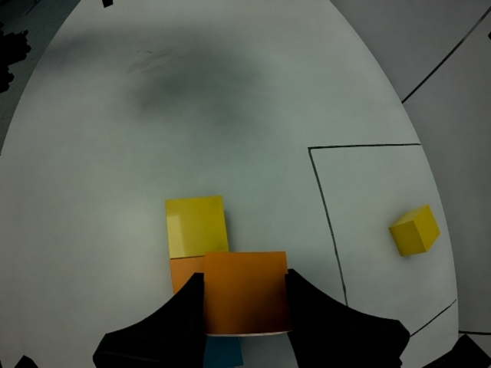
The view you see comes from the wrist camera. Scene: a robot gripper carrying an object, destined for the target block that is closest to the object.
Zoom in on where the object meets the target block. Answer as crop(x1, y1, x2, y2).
crop(110, 158, 320, 368)
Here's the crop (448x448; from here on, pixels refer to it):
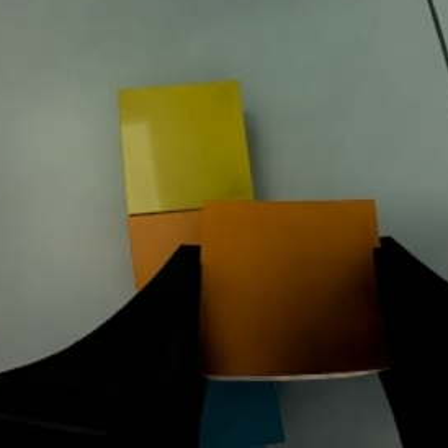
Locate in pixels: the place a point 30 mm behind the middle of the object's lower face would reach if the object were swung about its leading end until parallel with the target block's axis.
[306, 333]
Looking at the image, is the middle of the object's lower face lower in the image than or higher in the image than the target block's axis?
Lower
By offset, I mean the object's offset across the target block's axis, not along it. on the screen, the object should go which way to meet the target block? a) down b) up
b
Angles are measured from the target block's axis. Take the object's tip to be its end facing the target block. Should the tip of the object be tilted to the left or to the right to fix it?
The tip should be tilted to the left.
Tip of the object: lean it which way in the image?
Left
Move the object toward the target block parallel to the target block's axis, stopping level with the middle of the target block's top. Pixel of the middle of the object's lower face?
[276, 308]
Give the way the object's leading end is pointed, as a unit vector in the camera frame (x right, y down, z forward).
[-0.07, 0.64, 0.77]
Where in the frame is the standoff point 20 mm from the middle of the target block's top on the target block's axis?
[201, 281]
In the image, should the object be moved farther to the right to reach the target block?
No
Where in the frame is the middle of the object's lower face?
[282, 313]
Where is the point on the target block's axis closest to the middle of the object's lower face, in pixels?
[200, 277]
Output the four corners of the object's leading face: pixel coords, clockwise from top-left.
[214, 249], [346, 248], [356, 376], [212, 380]
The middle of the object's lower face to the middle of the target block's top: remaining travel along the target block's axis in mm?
Unclear from nearly end-on: roughly 0 to 15 mm. A side view would help.
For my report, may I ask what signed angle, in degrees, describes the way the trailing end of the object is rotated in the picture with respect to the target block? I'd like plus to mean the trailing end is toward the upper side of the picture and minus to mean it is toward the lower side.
+18.8°
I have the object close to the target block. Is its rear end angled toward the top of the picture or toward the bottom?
Top
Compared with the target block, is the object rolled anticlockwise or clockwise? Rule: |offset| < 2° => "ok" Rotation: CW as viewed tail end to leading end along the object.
Clockwise
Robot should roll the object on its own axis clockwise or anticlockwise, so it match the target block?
anticlockwise
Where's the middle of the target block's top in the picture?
[200, 274]
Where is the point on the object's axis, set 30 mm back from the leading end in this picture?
[290, 293]
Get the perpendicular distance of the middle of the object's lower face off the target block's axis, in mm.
26 mm
